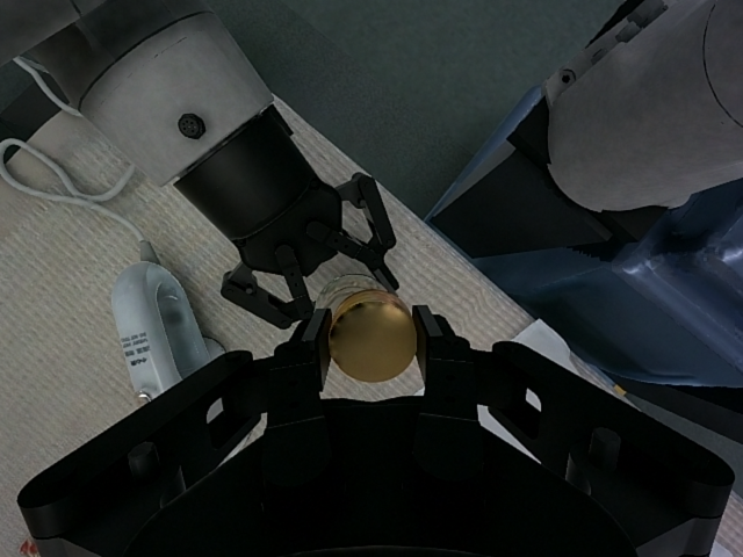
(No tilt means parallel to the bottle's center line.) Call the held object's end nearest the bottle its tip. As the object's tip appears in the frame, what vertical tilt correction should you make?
Tip tilted down
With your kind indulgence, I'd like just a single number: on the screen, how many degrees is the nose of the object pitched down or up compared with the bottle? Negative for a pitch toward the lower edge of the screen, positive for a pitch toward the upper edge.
+14°
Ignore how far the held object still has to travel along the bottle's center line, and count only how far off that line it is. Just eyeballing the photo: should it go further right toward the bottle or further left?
It should go further left.
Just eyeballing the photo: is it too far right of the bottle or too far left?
It's too far right.
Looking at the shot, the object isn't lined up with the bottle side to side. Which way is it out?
Right
